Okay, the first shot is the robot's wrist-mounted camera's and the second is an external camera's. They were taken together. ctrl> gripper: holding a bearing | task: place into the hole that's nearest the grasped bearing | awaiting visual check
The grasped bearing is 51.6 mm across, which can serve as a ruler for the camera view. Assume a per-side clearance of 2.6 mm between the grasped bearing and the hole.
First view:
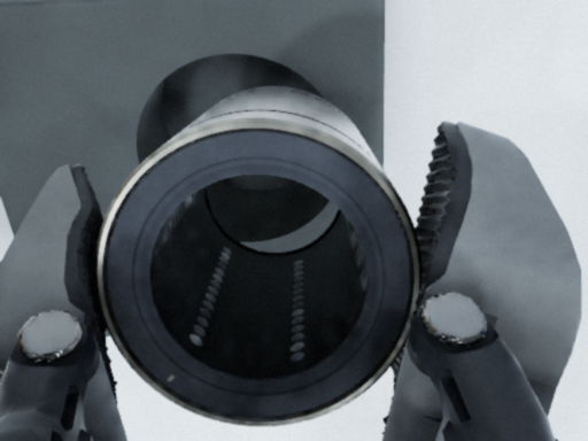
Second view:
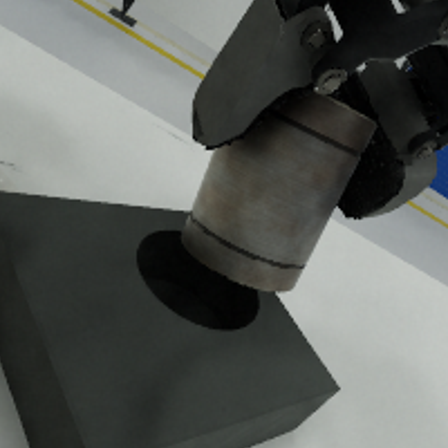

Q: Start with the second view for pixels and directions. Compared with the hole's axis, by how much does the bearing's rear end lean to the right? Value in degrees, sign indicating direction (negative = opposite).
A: -11
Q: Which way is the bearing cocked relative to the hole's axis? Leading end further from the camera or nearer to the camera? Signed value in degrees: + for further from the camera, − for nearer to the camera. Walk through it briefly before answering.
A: If it were straight, the bearing would be seen about 59° from end-on
It's seen about 72° from end-on
Its rear end leans 72 - 59 = 13° further from the camera, so its leading end points nearer to the camera
=> -13
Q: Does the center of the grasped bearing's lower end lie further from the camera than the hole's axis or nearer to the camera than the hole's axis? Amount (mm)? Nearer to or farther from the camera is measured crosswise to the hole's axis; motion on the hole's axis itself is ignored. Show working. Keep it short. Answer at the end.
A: The second view: leading end at (239, 260), hole at (201, 277)
The first view: leading end at (274, 187), hole at (239, 155)
Let g be the gap along the axis, d the offset away from the second view's camera, and s the offset to the right in the second view
s ≈ 8.8 mm
In the second view it looks 14.6 mm out along the axis: 0.82 g + 0.58 d - 0.02 s = 14.6
In the first view it looks 5.4 mm out along the axis: 0.46 g - 0.75 d + 0.47 s = 5.4
Solving: g = 13.4 mm, d = 6.5 mm
=> Further, 6.5 mm
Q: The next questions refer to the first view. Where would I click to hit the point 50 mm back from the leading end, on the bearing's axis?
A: (264, 245)
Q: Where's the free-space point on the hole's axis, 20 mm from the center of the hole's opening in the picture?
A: (229, 191)
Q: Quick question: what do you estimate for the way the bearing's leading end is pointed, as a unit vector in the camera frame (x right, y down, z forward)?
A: [0.01, -0.26, 0.96]
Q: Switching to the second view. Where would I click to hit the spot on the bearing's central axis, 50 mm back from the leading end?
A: (290, 145)
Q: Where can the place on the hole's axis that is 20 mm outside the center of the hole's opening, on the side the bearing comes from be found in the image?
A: (224, 243)
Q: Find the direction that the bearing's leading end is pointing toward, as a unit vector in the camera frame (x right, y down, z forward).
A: [-0.41, 0.83, 0.38]
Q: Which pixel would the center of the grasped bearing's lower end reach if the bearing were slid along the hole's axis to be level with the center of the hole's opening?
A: (223, 281)
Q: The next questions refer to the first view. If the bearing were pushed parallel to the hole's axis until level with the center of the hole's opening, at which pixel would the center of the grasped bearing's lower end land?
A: (278, 163)
